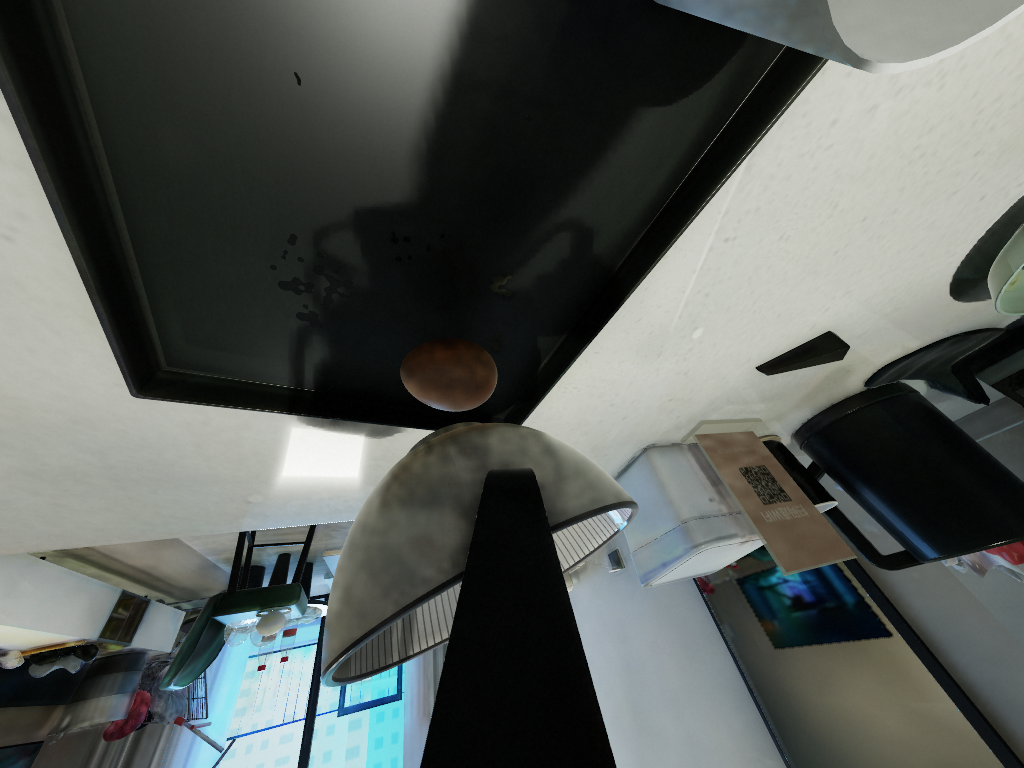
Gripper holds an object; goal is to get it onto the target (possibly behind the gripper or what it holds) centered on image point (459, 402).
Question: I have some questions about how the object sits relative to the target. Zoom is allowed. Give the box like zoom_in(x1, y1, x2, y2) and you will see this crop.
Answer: zoom_in(350, 360, 530, 540)
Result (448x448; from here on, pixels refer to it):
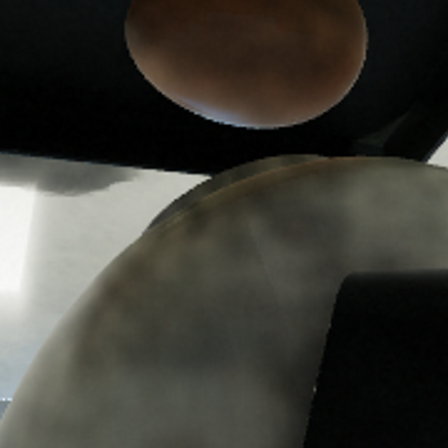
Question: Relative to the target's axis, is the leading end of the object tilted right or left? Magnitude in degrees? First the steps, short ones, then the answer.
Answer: Leading end at (251, 230)
30 mm back along its center line: (306, 371)
If it were straight, that would be at (263, 384)
The difference has a component of 43.7 px right
At about 5.93 px/mm, that's 43.7 / 5.93 = 7.4 mm
Its rear end leans asin(7.4 / 30) = 14° that way, so its leading end points left
So: Left, 14°
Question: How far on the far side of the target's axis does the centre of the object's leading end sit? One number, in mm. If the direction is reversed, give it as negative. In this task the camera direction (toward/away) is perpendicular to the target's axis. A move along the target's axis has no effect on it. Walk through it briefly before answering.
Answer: Leading end at (251, 230), target at (271, 105)
Gap along the axis ≈ 29.8 mm
Pushed straight on, it lands at (242, 111)
Its miss has a component of 2.2 px to the far side
Scale that way ≈ 2.83 px/mm
Offset = 2.2 / 2.83 = 0.8 mm
So: 0.8
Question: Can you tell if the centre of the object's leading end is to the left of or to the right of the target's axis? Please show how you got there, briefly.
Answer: Leading end at (251, 230), target at (271, 105)
Gap along the axis ≈ 29.8 mm
Pushed straight on, it lands at (242, 111)
Its miss has a component of 29.5 px left
Scale that way ≈ 4.62 px/mm
Offset = 29.5 / 4.62 = 6.4 mm
So: Left
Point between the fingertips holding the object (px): (395, 289)
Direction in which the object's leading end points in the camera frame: [-0.43, -0.69, 0.58]
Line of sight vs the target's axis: 51°
